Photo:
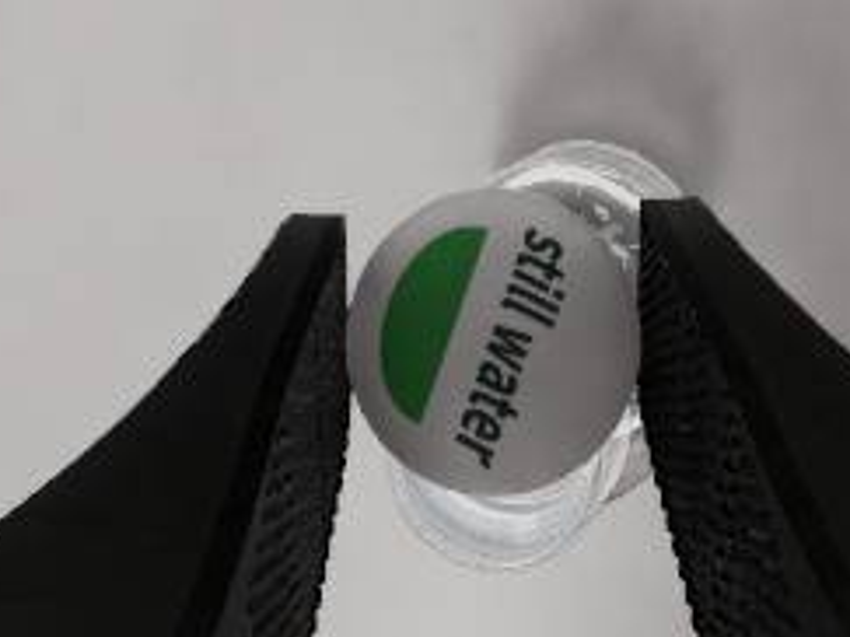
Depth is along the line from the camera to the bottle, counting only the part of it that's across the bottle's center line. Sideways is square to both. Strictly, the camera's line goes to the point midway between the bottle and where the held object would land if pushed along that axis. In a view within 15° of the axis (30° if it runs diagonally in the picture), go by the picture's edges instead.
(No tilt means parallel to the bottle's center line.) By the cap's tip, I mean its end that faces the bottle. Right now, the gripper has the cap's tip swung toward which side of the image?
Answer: Left
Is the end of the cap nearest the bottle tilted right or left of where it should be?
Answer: left
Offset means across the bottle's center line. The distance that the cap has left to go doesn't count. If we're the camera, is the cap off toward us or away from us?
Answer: toward us
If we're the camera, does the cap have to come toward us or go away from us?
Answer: away from us
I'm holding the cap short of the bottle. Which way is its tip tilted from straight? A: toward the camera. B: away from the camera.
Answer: B
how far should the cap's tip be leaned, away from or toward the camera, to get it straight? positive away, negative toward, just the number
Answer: -9°
